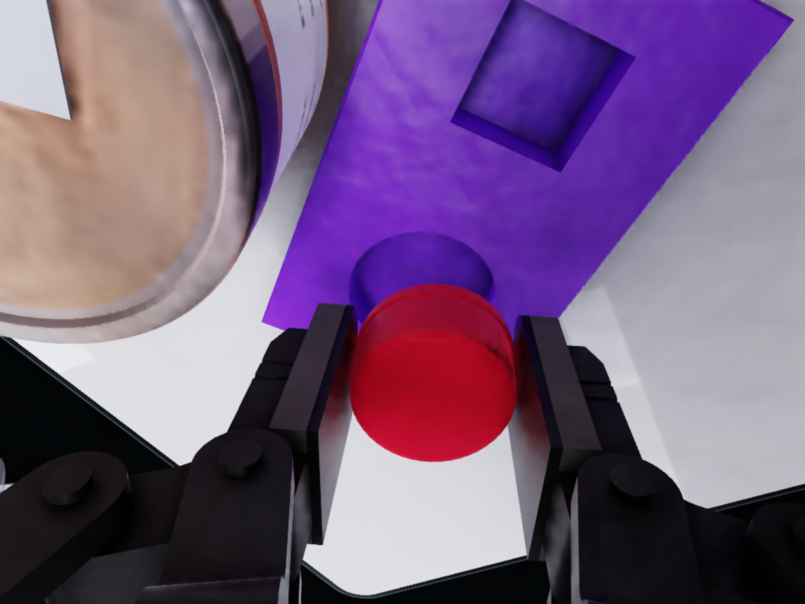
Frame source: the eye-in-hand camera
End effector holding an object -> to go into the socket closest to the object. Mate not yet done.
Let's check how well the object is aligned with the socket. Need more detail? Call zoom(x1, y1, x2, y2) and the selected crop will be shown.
zoom(270, 160, 630, 520)
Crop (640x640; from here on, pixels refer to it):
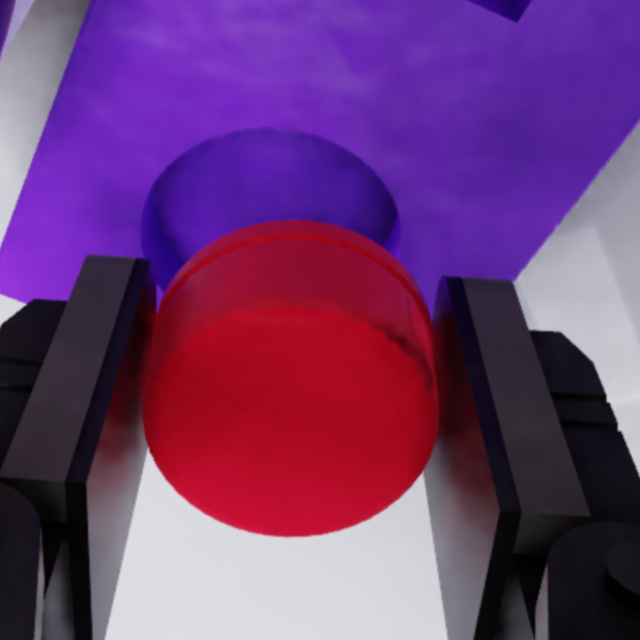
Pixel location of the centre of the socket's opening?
(269, 242)
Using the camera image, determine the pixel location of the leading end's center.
(292, 343)
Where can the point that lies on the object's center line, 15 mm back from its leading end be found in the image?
(287, 432)
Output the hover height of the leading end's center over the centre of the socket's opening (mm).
20.5 mm
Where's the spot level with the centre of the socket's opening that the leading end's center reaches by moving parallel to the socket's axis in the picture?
(300, 230)
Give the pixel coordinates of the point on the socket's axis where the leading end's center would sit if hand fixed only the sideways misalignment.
(256, 355)
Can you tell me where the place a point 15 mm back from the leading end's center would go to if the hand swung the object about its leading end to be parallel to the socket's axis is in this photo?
(283, 448)
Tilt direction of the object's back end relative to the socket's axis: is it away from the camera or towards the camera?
towards
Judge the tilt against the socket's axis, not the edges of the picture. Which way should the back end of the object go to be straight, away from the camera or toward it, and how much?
Away from the camera, 8 degrees.
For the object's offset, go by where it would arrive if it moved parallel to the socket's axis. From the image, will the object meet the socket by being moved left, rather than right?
Yes
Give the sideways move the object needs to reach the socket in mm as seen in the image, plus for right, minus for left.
-3.7 mm
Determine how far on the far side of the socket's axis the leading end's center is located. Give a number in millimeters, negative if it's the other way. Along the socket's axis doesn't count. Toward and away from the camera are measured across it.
-2.2
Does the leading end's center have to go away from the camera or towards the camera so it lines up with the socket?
away
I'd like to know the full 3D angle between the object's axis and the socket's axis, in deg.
9 degrees
